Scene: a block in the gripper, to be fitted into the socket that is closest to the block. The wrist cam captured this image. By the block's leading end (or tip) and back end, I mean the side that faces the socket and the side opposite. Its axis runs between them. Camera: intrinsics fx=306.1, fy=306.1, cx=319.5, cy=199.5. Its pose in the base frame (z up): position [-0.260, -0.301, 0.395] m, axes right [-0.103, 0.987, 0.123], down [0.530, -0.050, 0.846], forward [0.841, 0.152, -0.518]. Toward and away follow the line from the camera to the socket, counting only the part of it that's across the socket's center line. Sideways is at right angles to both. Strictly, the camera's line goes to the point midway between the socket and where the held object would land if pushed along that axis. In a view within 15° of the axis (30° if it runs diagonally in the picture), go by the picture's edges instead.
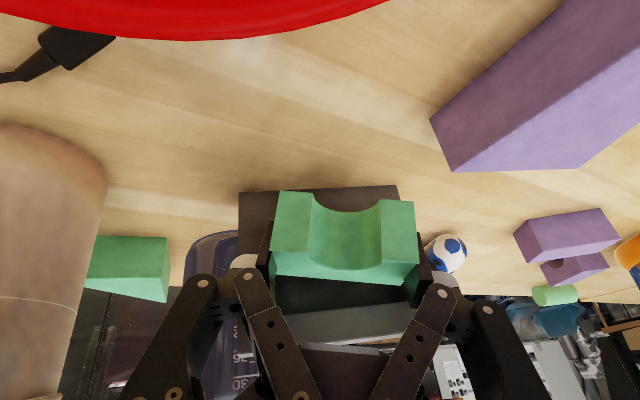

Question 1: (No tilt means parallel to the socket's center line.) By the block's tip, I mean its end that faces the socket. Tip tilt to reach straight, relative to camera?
2° toward the camera.

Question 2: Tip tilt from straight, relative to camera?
2° away from the camera.

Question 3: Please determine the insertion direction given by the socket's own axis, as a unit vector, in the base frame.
[1.00, 0.00, 0.00]

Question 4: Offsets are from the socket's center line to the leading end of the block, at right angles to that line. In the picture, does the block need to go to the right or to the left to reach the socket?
It needs to go to the right.

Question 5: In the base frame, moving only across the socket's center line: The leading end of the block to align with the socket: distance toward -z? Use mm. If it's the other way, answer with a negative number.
-11.9

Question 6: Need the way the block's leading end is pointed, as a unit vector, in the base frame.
[1.00, 0.07, 0.01]

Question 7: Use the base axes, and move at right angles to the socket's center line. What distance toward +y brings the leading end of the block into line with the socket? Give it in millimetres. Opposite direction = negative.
-1.4

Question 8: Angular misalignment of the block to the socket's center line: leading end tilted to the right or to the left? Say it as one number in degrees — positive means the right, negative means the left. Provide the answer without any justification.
4

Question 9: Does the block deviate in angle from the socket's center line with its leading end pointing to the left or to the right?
Right

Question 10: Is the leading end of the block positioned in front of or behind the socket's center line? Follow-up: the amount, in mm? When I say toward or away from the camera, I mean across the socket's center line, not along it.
Behind, 11.0 mm

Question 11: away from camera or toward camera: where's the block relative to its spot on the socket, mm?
away from camera, 11.0 mm

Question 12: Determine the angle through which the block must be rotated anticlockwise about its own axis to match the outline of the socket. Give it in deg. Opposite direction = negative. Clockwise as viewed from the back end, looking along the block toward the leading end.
12

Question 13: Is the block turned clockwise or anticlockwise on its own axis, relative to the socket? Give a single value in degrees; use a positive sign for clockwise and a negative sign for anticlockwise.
12

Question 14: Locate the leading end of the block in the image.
(339, 251)

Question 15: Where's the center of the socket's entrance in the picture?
(338, 273)

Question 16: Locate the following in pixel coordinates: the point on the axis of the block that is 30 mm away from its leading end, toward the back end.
(344, 229)

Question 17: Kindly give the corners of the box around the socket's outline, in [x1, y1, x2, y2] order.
[272, 238, 408, 316]

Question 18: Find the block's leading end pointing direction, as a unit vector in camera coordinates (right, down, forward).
[-0.03, 0.53, 0.85]

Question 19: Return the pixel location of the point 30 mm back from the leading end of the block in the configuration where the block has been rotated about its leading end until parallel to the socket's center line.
(348, 229)

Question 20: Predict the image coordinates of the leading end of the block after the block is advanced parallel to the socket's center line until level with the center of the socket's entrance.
(338, 255)
